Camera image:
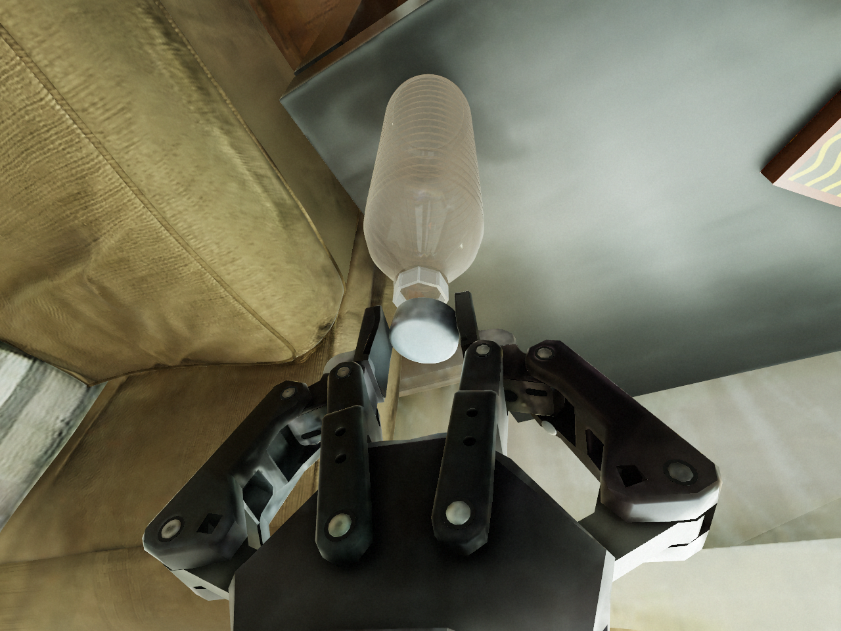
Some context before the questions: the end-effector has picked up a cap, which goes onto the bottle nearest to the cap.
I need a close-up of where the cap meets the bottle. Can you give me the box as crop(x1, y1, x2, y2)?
crop(350, 260, 490, 400)
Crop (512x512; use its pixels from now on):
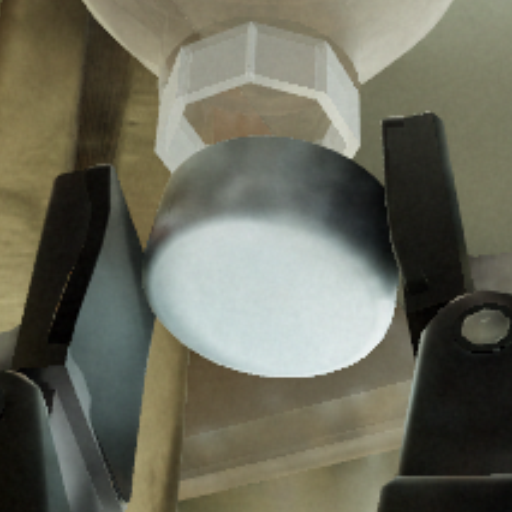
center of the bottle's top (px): (256, 148)
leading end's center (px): (282, 223)
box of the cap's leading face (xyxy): [163, 132, 405, 305]
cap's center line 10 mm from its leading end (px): (267, 284)
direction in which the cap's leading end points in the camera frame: [0.19, -0.70, 0.69]
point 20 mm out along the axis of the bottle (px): (253, 276)
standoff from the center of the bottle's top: 5.1 mm
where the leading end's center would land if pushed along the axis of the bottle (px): (282, 193)
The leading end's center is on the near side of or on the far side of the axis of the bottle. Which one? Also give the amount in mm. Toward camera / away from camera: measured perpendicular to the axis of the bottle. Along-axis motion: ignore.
7.7 mm to the far side
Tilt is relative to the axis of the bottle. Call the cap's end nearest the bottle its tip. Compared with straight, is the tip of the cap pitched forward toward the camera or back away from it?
The tip is pitched back away from the camera.
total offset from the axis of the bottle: 8.4 mm
